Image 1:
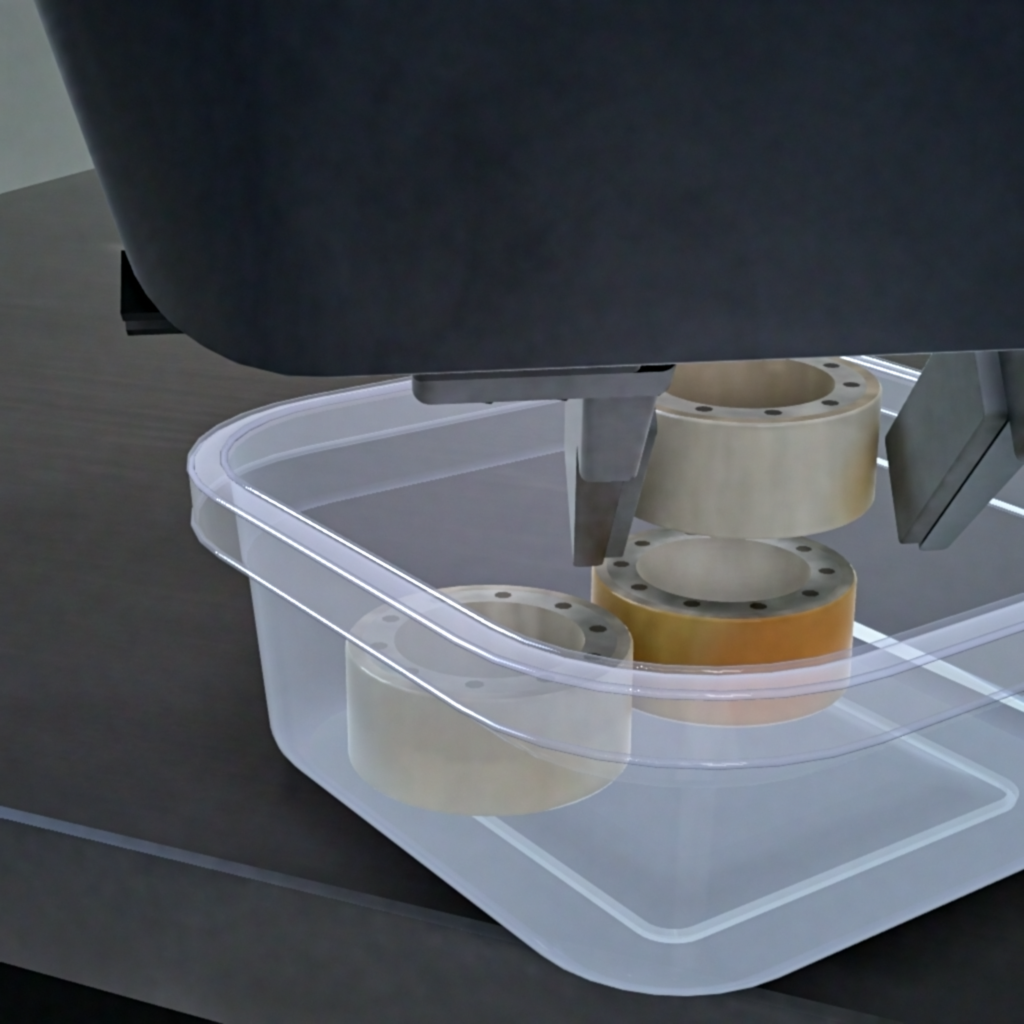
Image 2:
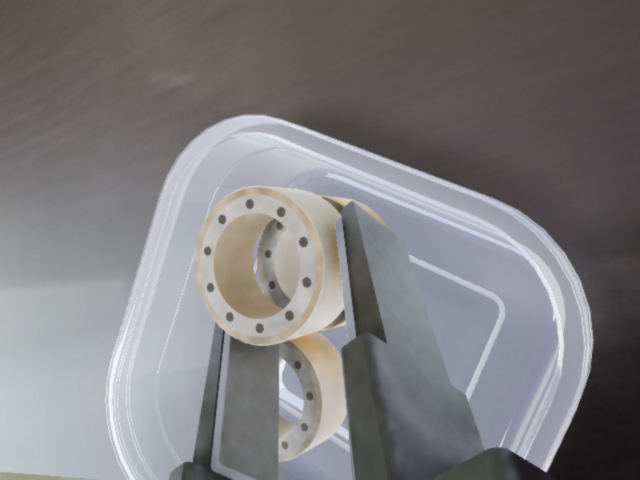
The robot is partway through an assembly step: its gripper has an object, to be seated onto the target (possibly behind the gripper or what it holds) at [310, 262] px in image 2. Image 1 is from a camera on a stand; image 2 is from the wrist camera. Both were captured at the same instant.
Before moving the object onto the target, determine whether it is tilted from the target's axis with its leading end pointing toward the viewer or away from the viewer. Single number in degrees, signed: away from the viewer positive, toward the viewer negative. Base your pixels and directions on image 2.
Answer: 1
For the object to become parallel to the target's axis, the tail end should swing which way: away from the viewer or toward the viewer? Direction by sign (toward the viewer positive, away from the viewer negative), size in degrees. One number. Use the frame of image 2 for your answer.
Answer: -1
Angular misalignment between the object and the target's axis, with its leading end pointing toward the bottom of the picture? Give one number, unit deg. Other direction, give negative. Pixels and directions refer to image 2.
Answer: -1
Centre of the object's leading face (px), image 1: (738, 490)
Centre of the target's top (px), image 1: (723, 567)
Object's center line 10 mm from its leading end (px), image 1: (741, 428)
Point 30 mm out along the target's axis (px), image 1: (731, 381)
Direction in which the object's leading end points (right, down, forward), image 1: [0.00, 0.93, 0.36]
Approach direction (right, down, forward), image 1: [0.00, 0.94, 0.34]
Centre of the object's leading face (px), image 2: (292, 262)
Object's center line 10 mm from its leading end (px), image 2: (272, 264)
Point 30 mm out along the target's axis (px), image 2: (250, 266)
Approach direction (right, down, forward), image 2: [0.51, 0.00, 0.86]
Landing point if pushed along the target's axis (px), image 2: (315, 260)
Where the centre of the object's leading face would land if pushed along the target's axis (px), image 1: (735, 568)
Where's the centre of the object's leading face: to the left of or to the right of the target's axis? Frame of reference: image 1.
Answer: Right
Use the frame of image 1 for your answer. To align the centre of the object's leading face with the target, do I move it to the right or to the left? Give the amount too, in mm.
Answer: Left, 1.8 mm
